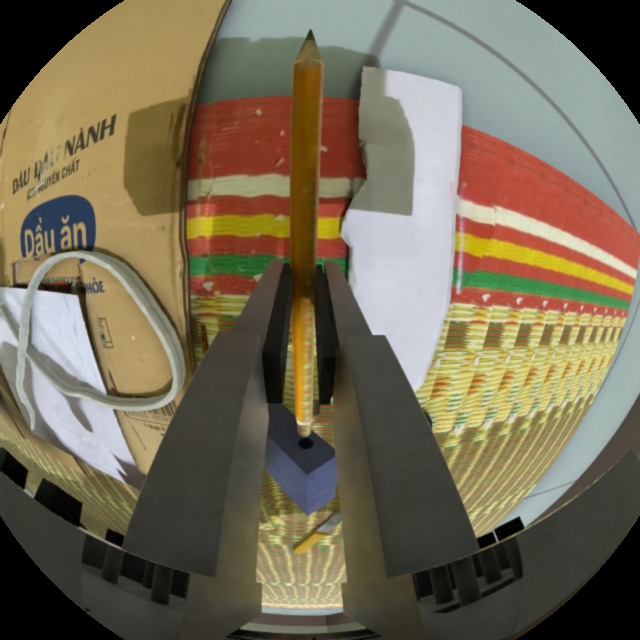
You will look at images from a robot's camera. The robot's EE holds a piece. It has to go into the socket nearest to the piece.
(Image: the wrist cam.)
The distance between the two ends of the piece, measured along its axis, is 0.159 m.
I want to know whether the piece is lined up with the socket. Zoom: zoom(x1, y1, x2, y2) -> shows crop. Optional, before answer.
zoom(250, 380, 350, 480)
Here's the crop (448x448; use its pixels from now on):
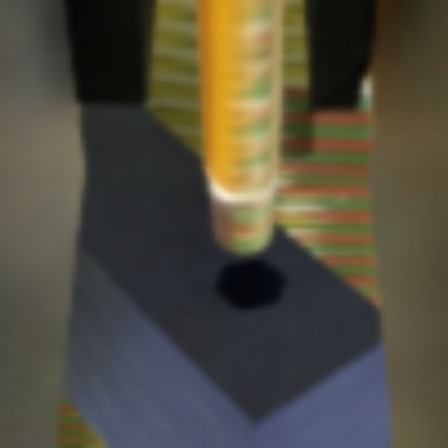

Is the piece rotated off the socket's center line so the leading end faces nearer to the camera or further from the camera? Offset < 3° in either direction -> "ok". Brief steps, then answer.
Leading end at (243, 232)
30 mm back along its center line: (240, 69)
If it were straight, that would be at (241, 25)
The difference has a component of 39.0 px nearer to the camera
At about 6.07 px/mm, that's 39.0 / 6.07 = 6.4 mm
Its rear end leans asin(6.4 / 30) = 12° that way, so its leading end points further from the camera
So: further

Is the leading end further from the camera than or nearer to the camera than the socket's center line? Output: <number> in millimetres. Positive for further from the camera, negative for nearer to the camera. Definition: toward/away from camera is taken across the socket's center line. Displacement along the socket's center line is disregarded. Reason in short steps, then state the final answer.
Leading end at (243, 232), socket at (250, 284)
Gap along the axis ≈ 11.5 mm
Pushed straight in, it lands at (244, 296)
Its miss has a component of 12.7 px nearer to the camera
Scale that way ≈ 5.99 px/mm
Offset = 12.7 / 5.99 = 2.1 mm
So: -2.1

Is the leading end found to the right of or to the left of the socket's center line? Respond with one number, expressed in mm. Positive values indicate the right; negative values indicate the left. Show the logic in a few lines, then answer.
Leading end at (243, 232), socket at (250, 284)
Gap along the axis ≈ 11.5 mm
Pushed straight in, it lands at (244, 296)
Its miss has a component of 6.0 px to the left
Scale that way ≈ 8.26 px/mm
Offset = 6.0 / 8.26 = 0.7 mm
So: -0.7

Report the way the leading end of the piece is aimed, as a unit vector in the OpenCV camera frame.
[-0.04, 0.83, 0.55]
